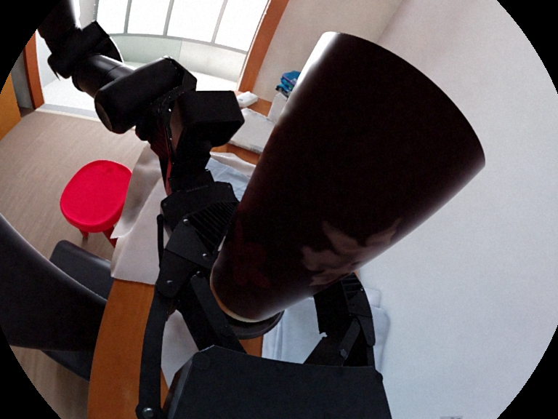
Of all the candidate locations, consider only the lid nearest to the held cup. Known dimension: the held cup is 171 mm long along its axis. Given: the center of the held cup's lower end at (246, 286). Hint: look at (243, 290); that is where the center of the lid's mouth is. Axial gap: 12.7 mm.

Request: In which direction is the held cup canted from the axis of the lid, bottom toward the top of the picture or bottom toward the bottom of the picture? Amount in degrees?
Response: Down, 9.4°
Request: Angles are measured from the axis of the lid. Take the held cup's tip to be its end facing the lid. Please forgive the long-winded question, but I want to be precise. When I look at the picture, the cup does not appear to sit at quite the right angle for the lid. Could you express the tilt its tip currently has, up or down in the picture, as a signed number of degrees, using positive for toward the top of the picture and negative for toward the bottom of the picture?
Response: -9.4°
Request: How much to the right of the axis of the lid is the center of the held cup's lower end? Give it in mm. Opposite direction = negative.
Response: -0.4
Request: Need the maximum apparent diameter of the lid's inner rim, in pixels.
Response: 78 px
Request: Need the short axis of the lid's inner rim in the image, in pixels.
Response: 71 px
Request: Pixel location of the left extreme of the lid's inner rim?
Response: (204, 283)
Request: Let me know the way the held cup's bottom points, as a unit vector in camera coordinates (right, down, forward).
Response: [-0.47, 0.66, 0.59]
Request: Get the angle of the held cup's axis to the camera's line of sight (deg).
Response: 32.0°
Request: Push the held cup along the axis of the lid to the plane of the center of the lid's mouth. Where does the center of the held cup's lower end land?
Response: (243, 289)
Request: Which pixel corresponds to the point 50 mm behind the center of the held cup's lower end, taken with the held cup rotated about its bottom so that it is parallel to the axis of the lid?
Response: (264, 266)
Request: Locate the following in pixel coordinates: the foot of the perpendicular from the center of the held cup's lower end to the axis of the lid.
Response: (247, 286)
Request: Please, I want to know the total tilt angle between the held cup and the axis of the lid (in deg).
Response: 12.2°
